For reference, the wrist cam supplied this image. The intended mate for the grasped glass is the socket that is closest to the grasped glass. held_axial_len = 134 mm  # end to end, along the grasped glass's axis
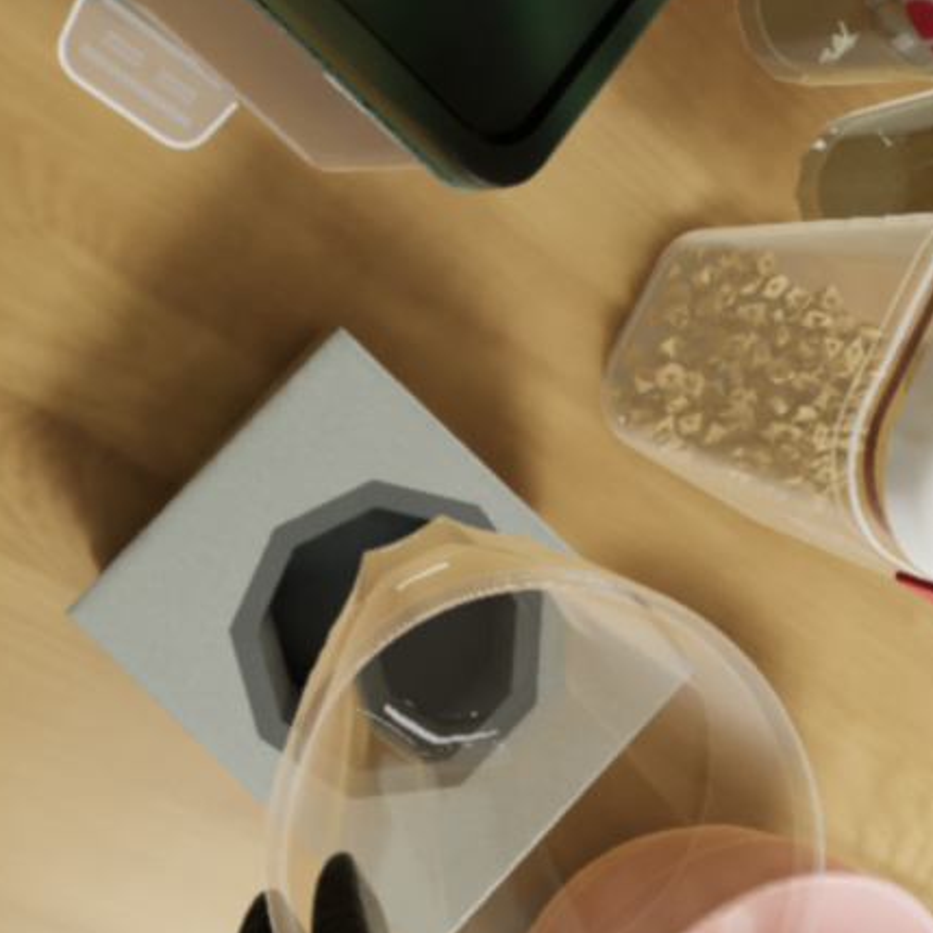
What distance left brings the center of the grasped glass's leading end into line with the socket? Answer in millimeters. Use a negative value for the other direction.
18.1

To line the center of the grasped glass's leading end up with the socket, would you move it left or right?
Left

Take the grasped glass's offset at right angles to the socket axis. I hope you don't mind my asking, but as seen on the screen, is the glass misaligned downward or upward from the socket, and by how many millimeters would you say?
Upward, 1.1 mm

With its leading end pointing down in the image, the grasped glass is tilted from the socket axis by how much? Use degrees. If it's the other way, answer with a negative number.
0

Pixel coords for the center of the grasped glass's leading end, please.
x=453, y=636

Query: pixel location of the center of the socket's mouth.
x=390, y=639

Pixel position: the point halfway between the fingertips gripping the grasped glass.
x=310, y=894

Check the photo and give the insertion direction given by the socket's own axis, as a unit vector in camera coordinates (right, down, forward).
[-0.04, 0.04, 1.00]

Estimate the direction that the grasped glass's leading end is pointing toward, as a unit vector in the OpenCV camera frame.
[-0.04, 0.04, 1.00]

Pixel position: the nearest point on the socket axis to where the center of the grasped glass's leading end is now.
x=390, y=641

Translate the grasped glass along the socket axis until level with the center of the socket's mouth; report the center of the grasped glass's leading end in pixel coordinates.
x=452, y=635
